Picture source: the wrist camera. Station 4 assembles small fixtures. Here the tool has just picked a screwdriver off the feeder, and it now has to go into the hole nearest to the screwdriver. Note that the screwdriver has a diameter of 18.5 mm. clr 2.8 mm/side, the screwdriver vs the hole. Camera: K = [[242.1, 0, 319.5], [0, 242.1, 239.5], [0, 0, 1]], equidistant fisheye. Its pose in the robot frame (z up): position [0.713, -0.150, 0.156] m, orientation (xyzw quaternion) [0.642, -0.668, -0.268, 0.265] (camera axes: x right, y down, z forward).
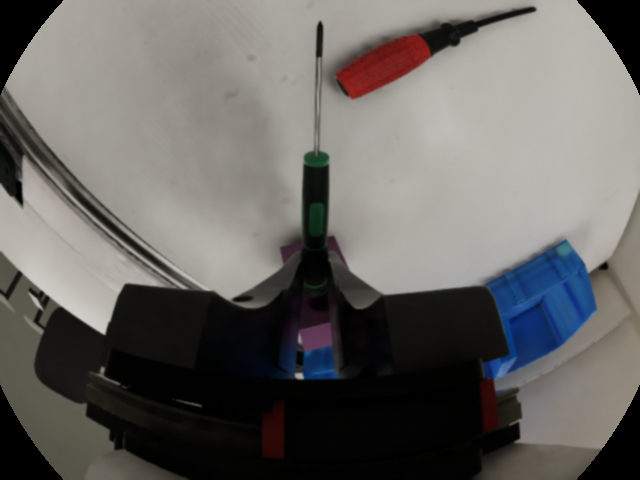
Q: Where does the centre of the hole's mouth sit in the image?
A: (322, 296)

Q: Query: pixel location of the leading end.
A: (314, 286)

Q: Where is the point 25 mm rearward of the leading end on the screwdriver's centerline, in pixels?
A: (314, 266)

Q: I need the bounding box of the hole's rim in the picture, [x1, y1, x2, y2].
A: [305, 282, 339, 311]

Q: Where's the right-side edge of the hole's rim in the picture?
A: (339, 295)

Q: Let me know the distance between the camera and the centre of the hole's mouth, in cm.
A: 17.3 cm

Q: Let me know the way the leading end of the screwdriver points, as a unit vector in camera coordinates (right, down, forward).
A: [-0.03, 0.65, 0.76]

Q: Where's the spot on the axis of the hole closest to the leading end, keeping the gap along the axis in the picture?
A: (321, 288)

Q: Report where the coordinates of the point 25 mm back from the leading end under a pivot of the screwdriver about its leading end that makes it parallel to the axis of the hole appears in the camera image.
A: (311, 263)

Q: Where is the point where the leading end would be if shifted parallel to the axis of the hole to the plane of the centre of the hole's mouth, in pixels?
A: (314, 294)

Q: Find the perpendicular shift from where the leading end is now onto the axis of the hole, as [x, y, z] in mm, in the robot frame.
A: [0.0, -5.3, 1.9]

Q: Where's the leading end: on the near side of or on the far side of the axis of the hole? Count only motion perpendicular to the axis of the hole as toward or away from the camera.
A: far side

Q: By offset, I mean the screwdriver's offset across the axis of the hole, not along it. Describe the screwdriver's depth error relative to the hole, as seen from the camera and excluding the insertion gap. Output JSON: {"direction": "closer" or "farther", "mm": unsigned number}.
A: {"direction": "farther", "mm": 2}

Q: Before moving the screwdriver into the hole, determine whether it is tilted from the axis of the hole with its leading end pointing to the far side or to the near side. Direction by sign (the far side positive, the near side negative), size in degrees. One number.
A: 5.1

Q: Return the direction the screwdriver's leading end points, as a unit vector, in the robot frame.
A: [-0.99, 0.06, -0.09]

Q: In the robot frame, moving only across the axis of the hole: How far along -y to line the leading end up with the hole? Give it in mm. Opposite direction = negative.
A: 5

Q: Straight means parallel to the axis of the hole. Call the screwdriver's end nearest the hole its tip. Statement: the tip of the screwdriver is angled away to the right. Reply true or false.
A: false

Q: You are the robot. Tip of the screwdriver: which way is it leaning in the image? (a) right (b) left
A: b

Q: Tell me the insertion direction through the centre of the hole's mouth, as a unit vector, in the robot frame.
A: [-1.00, 0.00, 0.00]

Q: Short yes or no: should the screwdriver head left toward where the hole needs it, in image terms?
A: No

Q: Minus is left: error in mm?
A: -5 mm

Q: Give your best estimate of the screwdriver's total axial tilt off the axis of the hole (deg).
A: 6.1
